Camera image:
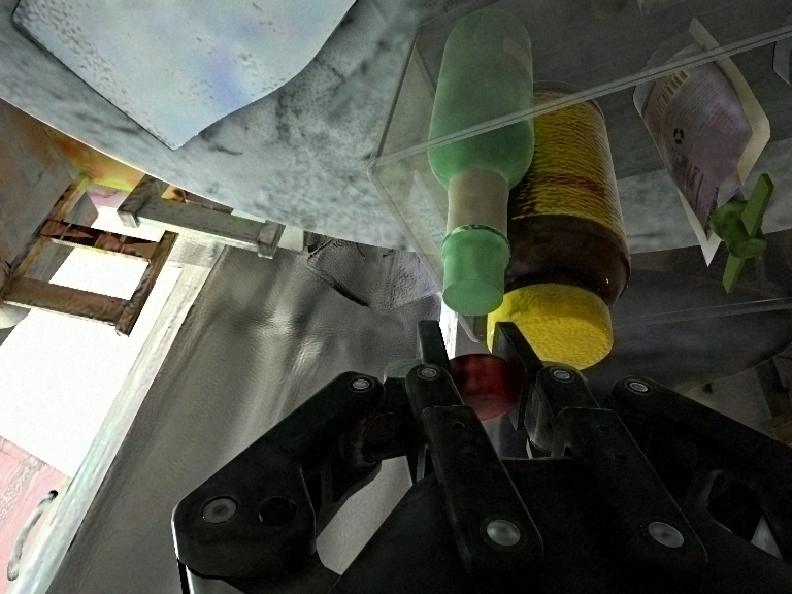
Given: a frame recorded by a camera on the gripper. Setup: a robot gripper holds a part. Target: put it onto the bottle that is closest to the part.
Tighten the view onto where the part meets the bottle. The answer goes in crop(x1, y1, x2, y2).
crop(360, 250, 570, 460)
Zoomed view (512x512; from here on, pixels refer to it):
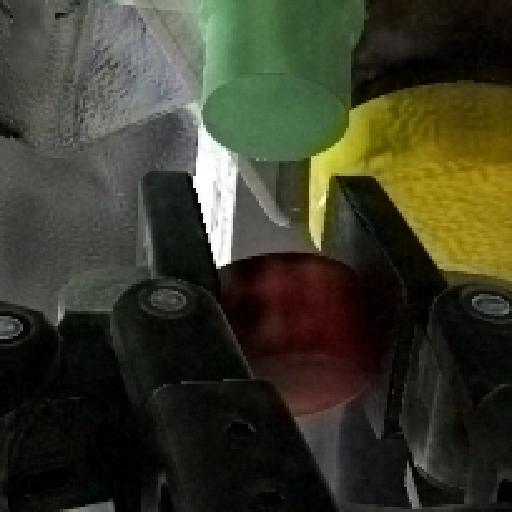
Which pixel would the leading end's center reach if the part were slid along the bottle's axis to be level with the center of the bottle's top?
(280, 136)
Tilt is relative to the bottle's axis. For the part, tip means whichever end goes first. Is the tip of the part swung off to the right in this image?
No.
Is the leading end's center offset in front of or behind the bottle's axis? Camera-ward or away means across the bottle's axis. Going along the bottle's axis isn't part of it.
behind
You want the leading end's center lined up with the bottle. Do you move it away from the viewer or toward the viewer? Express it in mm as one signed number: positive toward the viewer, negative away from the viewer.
3.9
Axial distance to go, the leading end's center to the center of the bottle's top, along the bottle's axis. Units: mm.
26.8 mm
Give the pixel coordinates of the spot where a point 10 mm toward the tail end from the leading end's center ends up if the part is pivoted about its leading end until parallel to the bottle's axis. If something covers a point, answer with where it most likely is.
(268, 362)
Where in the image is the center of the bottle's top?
(274, 120)
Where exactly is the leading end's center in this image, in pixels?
(271, 294)
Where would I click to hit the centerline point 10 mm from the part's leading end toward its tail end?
(281, 363)
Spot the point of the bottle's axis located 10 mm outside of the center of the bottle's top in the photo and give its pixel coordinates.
(270, 176)
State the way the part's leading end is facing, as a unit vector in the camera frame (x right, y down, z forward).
[-0.03, -0.80, 0.60]
